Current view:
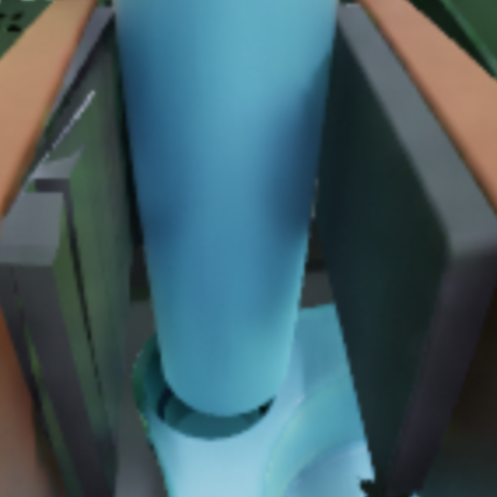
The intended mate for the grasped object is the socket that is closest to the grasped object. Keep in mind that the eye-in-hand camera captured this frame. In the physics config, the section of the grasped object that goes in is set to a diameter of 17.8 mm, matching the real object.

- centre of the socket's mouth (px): [210, 378]
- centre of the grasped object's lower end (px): [225, 366]
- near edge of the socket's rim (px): [211, 439]
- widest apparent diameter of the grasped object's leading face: 123 px
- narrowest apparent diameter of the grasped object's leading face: 100 px
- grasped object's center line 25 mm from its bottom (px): [225, 253]
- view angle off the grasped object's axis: 32°
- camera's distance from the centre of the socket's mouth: 10.0 cm
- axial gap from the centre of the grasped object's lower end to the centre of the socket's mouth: 3.7 mm

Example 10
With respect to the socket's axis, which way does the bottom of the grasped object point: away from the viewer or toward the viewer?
toward

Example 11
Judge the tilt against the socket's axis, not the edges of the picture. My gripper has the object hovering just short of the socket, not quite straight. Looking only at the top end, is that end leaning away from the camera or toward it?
Away from the camera.

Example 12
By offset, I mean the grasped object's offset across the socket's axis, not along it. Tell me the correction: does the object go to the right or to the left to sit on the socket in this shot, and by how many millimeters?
To the left, 2.1 millimeters

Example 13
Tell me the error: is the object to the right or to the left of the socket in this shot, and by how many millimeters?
To the right, 2.1 millimeters

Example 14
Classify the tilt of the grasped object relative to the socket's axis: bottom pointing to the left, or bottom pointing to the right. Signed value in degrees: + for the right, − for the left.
0
